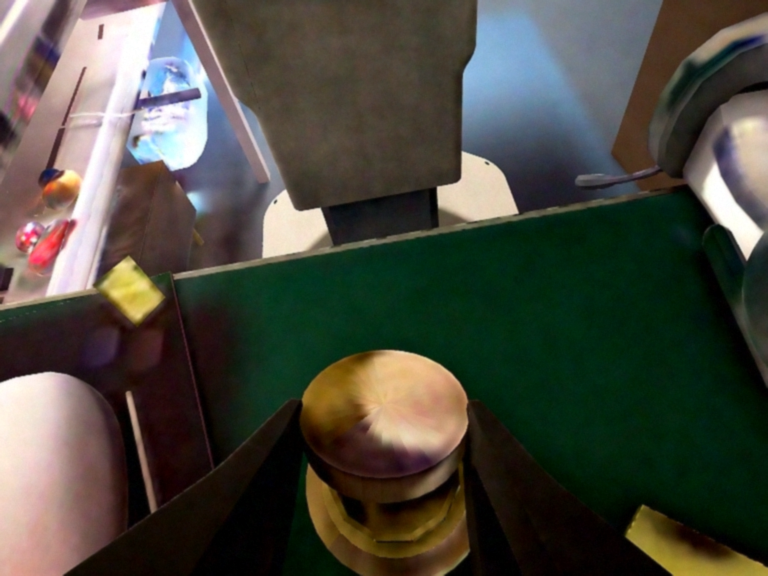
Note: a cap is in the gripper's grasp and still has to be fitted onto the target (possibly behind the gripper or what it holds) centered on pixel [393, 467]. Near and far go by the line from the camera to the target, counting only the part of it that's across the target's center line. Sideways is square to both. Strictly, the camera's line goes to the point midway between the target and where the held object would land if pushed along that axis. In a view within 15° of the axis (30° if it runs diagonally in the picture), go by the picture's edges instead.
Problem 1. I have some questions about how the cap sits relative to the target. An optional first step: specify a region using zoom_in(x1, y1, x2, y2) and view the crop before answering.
zoom_in(200, 276, 500, 576)
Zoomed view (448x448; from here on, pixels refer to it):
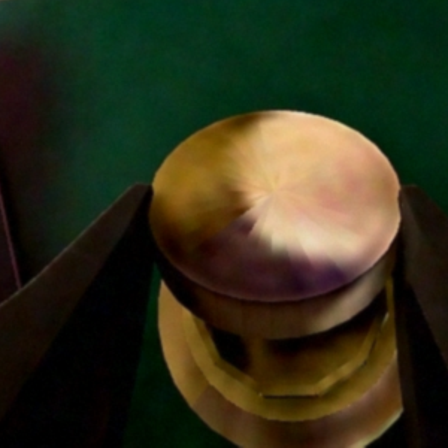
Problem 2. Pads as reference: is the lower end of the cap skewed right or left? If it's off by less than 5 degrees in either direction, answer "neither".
neither
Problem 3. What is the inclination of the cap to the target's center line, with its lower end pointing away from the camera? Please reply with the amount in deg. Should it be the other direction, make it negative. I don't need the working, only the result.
-21
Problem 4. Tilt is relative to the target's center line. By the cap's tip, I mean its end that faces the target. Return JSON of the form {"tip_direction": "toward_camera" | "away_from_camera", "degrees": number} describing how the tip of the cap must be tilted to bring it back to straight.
{"tip_direction": "away_from_camera", "degrees": 21}
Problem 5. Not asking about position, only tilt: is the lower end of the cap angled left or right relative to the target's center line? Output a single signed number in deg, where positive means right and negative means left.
-15
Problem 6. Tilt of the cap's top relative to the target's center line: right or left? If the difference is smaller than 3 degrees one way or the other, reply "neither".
Right
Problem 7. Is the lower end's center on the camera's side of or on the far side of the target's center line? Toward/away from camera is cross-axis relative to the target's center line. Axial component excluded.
Far side
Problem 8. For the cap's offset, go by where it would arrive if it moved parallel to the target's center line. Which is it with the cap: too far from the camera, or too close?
Too far from the camera, 7 mm.
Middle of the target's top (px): x=288, y=285
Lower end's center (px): x=275, y=228
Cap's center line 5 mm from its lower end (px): x=275, y=206
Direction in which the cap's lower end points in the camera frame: [0.02, 0.85, 0.53]
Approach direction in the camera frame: [0.13, 0.54, 0.83]
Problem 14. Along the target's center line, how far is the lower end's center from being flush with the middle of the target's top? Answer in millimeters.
Hard to tell when looking along the axis: probably 0 to 12 mm. A side view would settle it.
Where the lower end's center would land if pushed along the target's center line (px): x=283, y=245
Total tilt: 25 degrees
